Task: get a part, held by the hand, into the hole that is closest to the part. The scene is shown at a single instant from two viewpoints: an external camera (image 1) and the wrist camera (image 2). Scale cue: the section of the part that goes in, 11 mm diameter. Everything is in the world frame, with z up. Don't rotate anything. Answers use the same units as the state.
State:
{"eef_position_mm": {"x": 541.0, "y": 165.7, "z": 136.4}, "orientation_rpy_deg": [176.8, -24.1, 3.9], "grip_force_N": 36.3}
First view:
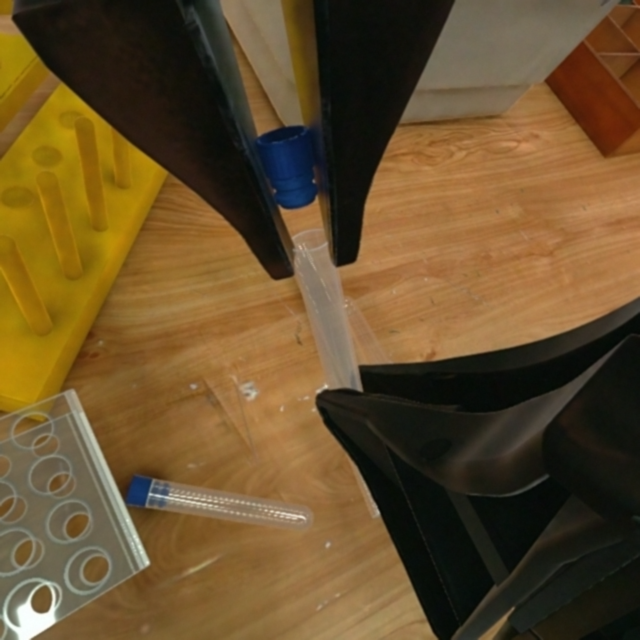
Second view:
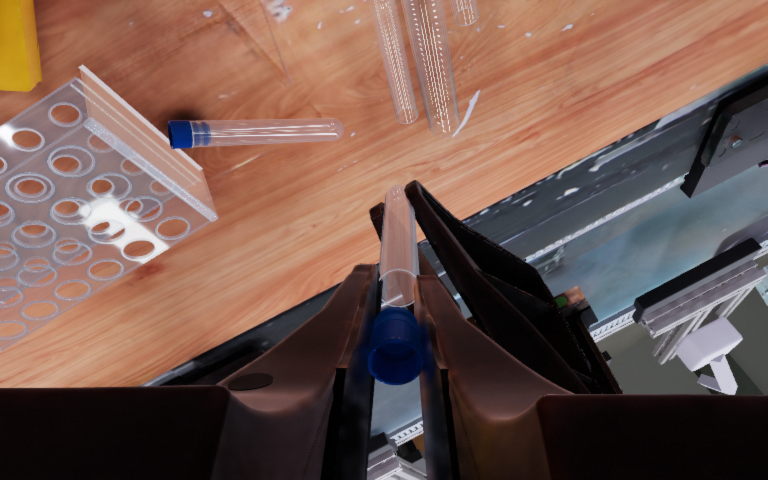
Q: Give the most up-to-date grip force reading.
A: 36.3 N
